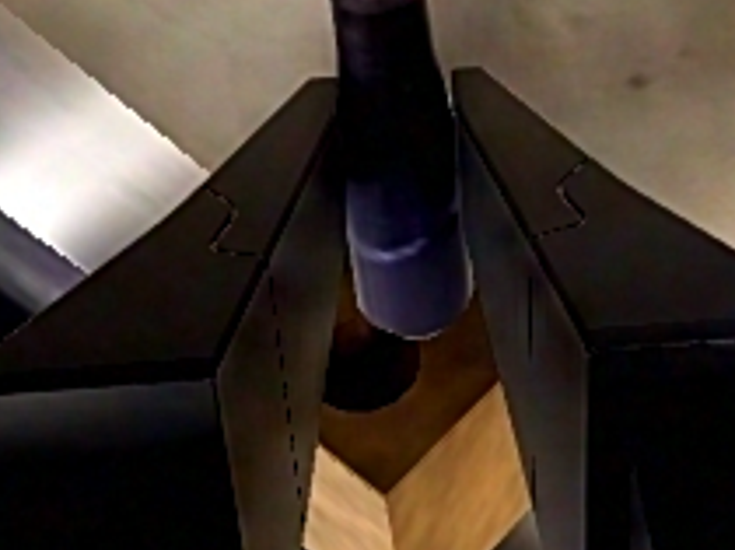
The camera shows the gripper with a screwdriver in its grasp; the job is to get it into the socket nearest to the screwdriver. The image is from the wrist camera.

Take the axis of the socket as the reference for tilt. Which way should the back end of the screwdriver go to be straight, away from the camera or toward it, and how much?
Toward the camera, 2 degrees.
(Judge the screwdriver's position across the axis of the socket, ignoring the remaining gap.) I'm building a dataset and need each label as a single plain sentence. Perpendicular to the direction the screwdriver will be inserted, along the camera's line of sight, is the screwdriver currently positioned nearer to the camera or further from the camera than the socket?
It is positioned nearer to the camera.
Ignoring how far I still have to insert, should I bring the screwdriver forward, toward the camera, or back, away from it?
I should bring it back.
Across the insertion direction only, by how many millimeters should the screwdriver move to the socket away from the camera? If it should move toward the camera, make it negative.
+8.3 mm
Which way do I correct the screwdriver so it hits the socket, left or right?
left
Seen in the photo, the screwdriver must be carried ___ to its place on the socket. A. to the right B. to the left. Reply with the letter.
B
